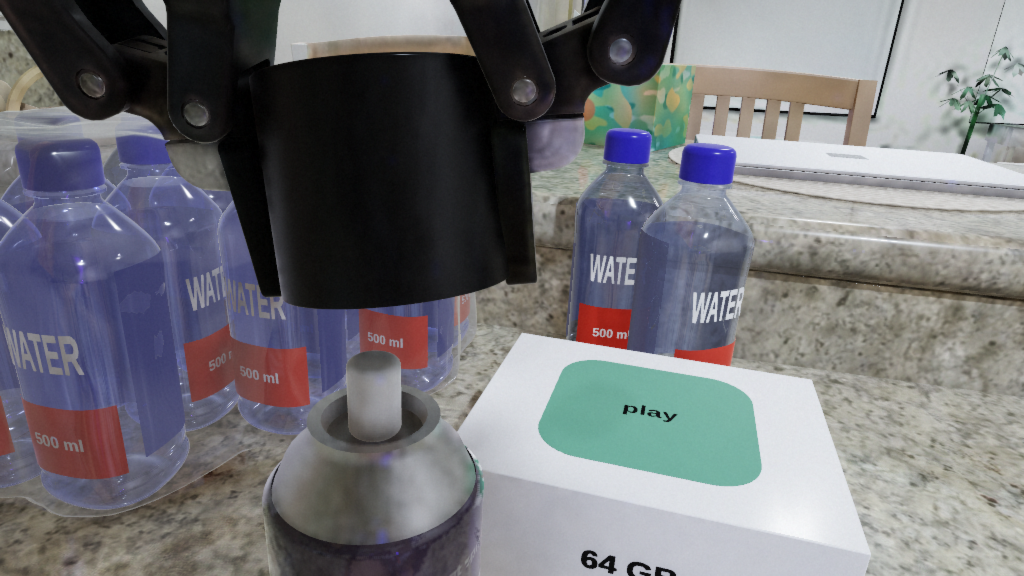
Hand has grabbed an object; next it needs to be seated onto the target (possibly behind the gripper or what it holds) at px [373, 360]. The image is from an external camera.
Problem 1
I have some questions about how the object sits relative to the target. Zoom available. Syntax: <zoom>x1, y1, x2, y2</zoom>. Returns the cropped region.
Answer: <zoom>230, 90, 610, 470</zoom>
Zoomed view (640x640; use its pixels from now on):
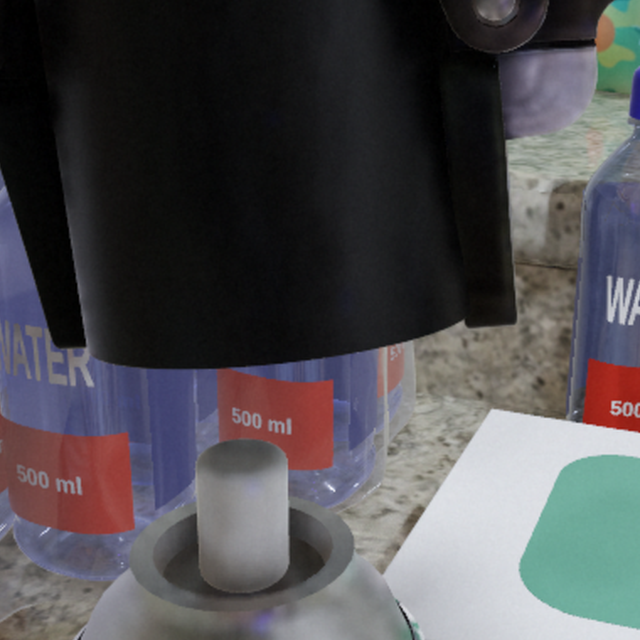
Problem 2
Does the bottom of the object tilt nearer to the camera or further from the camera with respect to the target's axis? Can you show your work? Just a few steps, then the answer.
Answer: If it were straight, the object would be seen about 70° from end-on
It's seen about 80° from end-on
Its top leans 80 - 70 = 10° further from the camera, so its bottom points nearer to the camera
Final answer: Nearer
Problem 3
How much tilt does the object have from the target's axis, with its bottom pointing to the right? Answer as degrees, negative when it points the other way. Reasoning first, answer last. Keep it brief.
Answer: Bottom at x=285, y=324
30 mm back along its center line: x=259, y=101
If it were straight, that would be at x=282, y=103
The difference has a component of 22.7 px to the left
At about 7.88 px/mm, that's 22.7 / 7.88 = 2.9 mm
Its top leans asin(2.9 / 30) = 6° that way, so its bottom points to the right
Final answer: 6
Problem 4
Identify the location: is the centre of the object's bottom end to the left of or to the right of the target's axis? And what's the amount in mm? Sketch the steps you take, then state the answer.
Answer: Bottom at x=285, y=324, target at x=241, y=454
Gap along the axis ≈ 14.4 mm
Pushed straight on, it lands at x=286, y=420
Its miss has a component of 45.6 px to the right
Scale that way ≈ 7.46 px/mm
Offset = 45.6 / 7.46 = 6.1 mm
Final answer: Right, 6.1 mm
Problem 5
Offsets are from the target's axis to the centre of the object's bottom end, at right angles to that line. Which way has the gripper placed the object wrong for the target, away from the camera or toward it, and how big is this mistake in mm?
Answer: Away from the camera, 10.0 mm.
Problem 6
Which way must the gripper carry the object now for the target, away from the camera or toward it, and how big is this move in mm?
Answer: Toward the camera, 10.0 mm.
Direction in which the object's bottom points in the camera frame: [0.08, 0.98, 0.20]
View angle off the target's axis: 63 degrees
